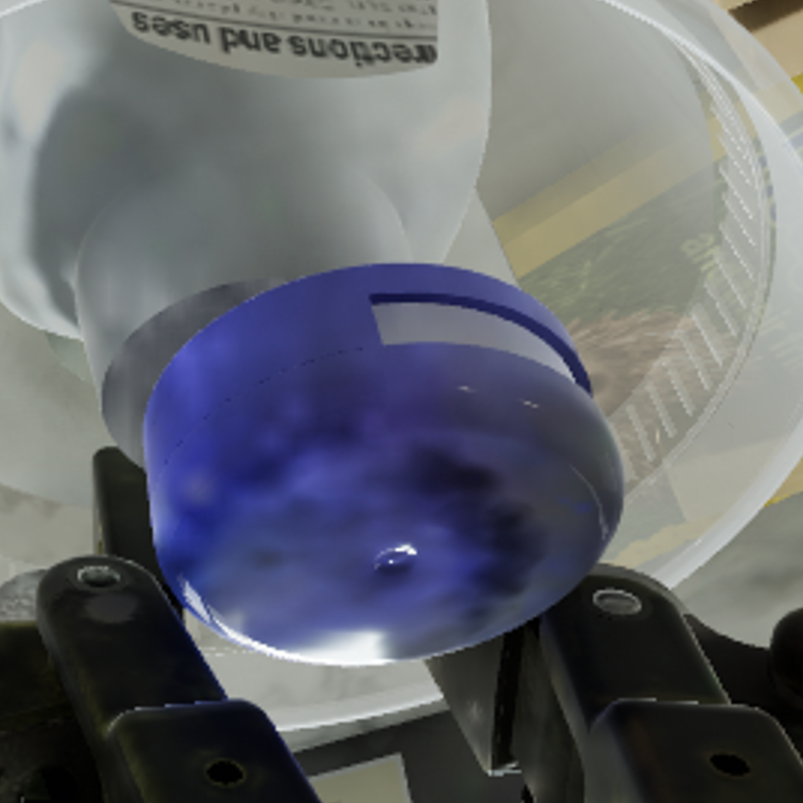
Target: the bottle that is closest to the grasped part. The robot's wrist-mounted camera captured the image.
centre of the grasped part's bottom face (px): [358, 419]
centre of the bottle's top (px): [261, 395]
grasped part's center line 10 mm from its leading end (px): [381, 506]
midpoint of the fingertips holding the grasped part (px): [268, 513]
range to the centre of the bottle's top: 12.8 cm
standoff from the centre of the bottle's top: 3 mm
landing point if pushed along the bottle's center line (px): [351, 392]
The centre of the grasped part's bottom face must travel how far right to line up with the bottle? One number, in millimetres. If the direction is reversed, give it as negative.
-8
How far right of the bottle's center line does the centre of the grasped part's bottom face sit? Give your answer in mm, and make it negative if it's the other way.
8
